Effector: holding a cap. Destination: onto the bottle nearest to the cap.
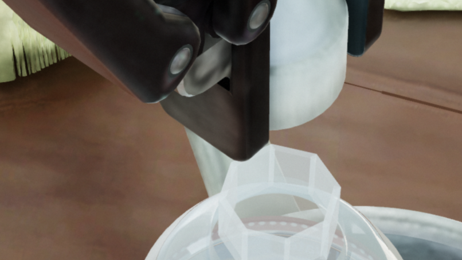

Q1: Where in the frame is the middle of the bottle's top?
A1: (279, 192)

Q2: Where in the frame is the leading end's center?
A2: (266, 68)

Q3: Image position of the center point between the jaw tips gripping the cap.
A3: (274, 75)

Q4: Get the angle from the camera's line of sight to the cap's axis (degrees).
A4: 39.4

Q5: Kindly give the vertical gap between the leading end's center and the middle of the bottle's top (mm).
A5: 33

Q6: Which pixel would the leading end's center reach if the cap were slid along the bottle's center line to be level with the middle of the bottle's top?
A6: (262, 173)

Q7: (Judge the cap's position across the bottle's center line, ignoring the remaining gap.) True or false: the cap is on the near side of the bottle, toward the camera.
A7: False

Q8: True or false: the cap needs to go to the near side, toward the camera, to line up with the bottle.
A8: True

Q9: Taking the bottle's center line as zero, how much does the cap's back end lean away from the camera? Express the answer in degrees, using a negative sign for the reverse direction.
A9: 0.1
